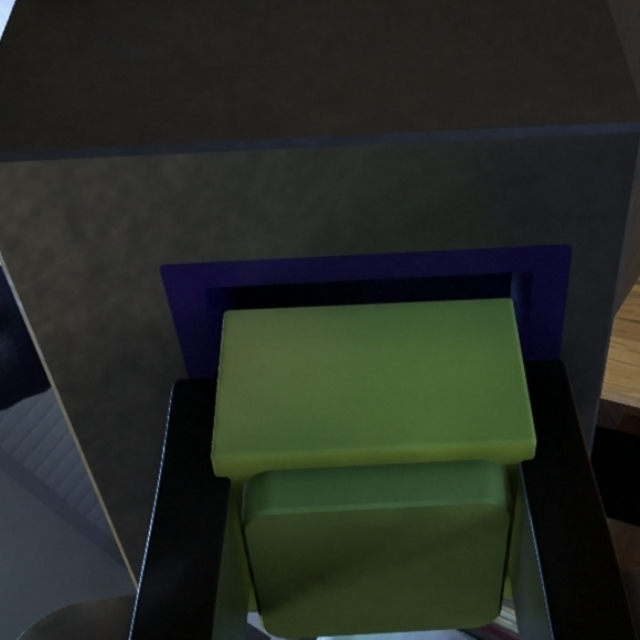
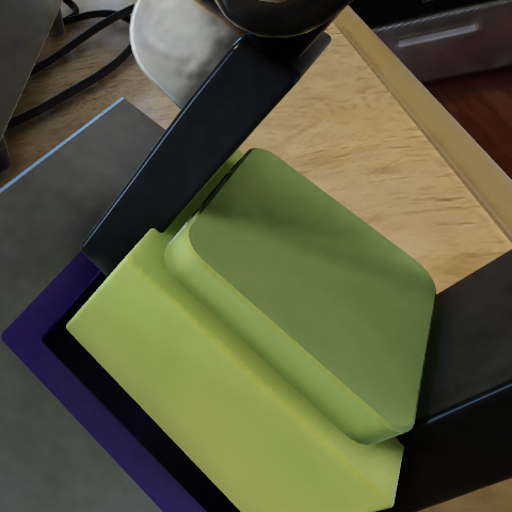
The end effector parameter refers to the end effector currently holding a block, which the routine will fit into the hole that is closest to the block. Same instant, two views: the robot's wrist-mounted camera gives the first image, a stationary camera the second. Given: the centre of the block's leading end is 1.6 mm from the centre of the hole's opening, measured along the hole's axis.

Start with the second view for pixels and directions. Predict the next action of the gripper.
It's lined up and straight, so push it straight in.
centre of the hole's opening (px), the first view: [375, 381]
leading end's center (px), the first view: [372, 391]
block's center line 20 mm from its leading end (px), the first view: [378, 542]
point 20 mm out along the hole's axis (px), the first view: [380, 530]
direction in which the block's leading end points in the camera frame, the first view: [-0.06, -0.68, 0.73]
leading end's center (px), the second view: [206, 341]
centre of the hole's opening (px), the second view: [203, 348]
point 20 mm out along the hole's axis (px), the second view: [288, 284]
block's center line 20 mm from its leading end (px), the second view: [296, 275]
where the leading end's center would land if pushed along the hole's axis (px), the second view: [201, 345]
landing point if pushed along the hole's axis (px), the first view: [372, 380]

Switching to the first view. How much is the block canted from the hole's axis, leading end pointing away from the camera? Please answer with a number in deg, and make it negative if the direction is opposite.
1
